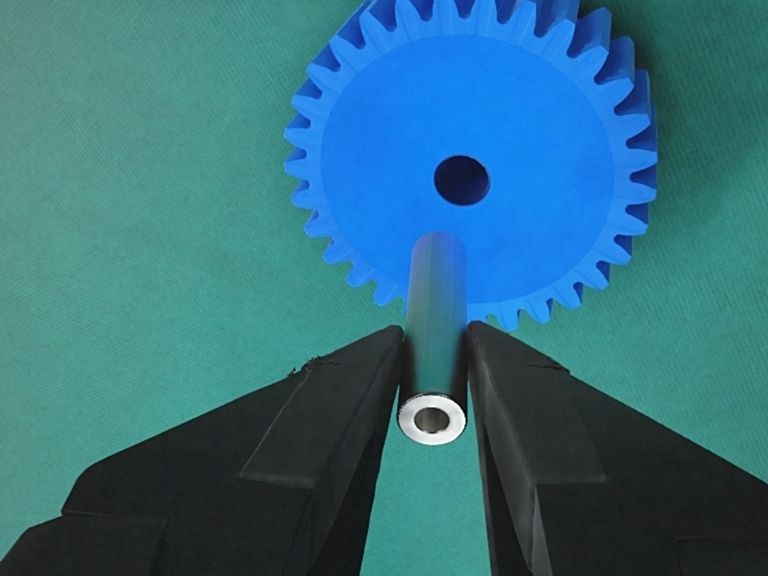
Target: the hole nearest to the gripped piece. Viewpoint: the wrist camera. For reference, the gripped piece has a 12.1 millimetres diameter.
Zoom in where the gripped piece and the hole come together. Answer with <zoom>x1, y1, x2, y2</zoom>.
<zoom>280, 40, 660, 420</zoom>
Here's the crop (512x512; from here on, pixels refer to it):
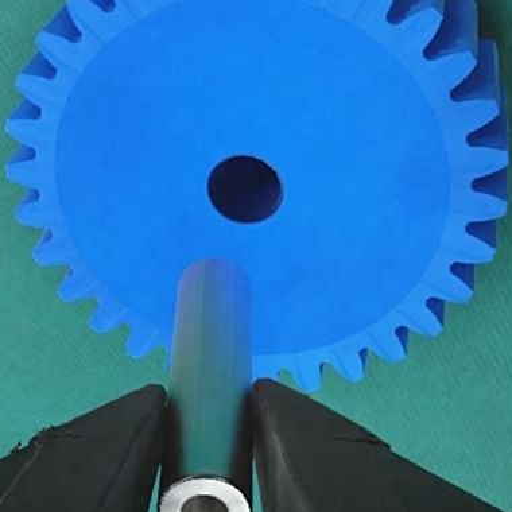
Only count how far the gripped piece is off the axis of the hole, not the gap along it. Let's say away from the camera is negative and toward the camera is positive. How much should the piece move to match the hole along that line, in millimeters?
-3.5 mm
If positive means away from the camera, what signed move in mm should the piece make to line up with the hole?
+3.5 mm
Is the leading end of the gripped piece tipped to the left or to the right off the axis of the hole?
Left
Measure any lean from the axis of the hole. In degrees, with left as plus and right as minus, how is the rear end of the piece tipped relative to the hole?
-9°
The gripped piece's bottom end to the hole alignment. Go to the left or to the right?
Left
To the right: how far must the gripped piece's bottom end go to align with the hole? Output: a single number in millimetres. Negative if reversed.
-0.8
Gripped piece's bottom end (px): [215, 288]
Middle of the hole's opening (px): [245, 190]
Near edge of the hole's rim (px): [256, 158]
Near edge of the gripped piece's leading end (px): [225, 257]
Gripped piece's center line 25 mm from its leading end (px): [210, 379]
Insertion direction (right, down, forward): [0.23, -0.54, 0.81]
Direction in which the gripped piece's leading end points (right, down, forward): [0.08, -0.56, 0.82]
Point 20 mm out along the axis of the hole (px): [227, 239]
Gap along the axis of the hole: 41.9 mm
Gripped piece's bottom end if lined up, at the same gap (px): [204, 303]
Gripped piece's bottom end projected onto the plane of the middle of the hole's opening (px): [254, 176]
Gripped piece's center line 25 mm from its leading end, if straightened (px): [184, 376]
